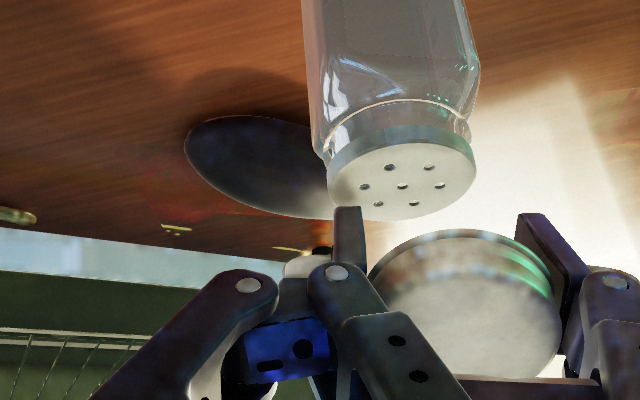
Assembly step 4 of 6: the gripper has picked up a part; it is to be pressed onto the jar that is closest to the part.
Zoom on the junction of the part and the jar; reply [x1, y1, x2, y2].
[250, 10, 640, 400]
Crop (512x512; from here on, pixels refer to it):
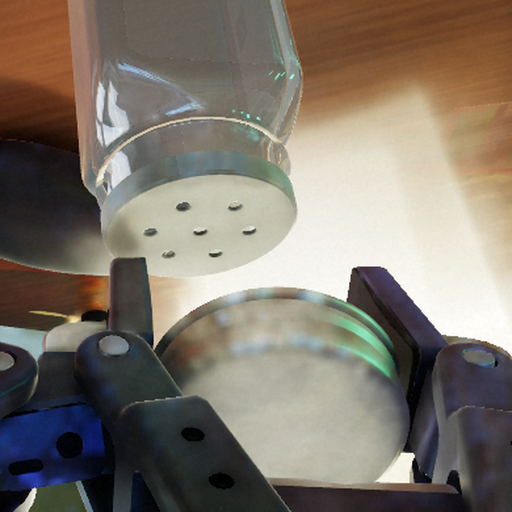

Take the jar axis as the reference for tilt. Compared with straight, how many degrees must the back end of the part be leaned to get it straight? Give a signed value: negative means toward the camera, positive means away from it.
+25°

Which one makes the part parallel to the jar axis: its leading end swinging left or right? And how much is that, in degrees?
1 deg left

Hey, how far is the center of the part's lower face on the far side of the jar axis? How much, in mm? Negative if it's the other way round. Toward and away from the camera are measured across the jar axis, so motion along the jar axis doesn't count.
-3

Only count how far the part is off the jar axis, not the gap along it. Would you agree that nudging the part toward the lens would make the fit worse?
Yes

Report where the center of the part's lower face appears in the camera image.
(270, 385)

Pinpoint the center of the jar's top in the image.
(199, 232)

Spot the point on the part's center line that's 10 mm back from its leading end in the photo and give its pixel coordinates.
(280, 429)

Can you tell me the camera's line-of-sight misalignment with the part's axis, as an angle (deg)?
48

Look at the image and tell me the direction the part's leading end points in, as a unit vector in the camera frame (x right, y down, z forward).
[0.02, -0.60, 0.80]

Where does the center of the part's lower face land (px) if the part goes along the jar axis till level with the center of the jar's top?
(234, 219)

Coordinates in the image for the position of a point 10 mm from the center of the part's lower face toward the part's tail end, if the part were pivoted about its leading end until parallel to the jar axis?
(283, 440)
